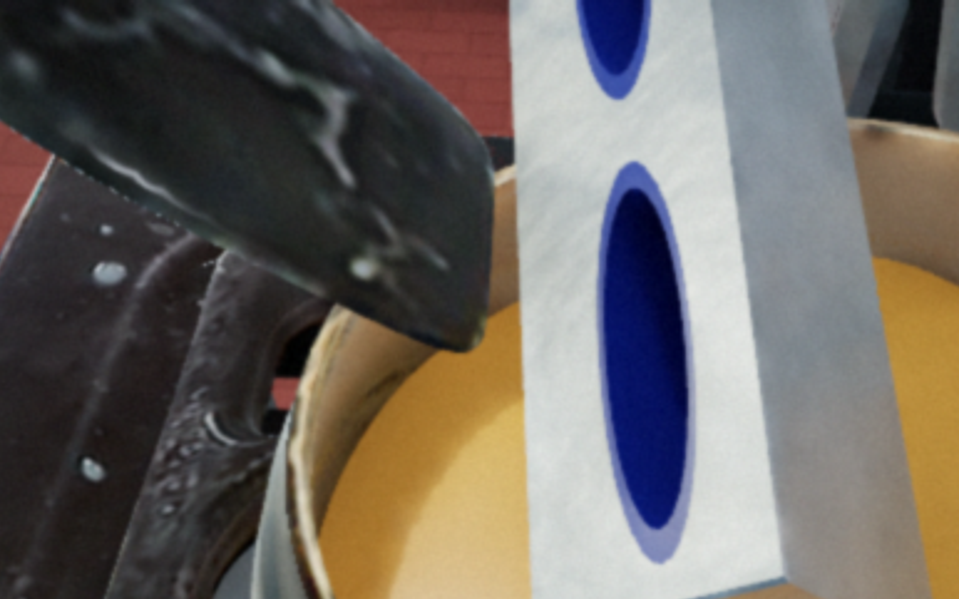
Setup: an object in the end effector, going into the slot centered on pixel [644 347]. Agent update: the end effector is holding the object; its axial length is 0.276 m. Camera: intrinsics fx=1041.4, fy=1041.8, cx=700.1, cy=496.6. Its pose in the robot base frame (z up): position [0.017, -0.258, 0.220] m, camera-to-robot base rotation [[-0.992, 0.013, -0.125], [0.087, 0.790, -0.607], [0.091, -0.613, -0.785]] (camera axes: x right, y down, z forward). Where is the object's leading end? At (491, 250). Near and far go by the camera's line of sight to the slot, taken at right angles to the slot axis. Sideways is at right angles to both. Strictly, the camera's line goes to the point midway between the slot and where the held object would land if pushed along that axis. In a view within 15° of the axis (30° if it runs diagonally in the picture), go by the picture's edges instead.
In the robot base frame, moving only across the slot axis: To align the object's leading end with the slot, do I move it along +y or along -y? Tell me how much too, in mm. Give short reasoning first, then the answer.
Move down in the image ≈ -1.2 mm, along [0.58, 0.54, -0.61]
Move farther from the camera ≈ -25.5 mm, along [0.57, -0.80, -0.17]
y: -1.2 × 0.54 + -25.5 × -0.8 = 19.8 mm
Answer: +y, 19.8 mm
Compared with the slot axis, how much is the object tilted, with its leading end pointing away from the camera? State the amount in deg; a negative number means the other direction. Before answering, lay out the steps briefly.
If it were straight, the object would be seen about 50° from end-on
It's seen about 59° from end-on
Its rear end leans 59 - 50 = 9° farther from the camera, so its leading end points closer to the camera
Answer: -9
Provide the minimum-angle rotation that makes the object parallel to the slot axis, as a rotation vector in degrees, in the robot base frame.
[-4, -6, 5]
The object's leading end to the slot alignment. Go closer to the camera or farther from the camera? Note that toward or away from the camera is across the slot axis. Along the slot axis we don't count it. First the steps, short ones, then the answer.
Leading end at (491, 250), slot at (644, 347)
Gap along the axis ≈ 4.7 mm
Pushed straight in, it lands at (515, 267)
Its miss has a component of 150.7 px farther from the camera
Scale that way ≈ 5.9 px/mm
Offset = 150.7 / 5.9 = 25.5 mm
Answer: Closer
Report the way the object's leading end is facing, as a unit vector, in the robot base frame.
[-0.68, -0.14, -0.72]
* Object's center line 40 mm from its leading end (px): (184, 48)
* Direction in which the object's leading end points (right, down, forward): [0.60, 0.32, 0.73]
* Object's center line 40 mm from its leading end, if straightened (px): (211, 52)
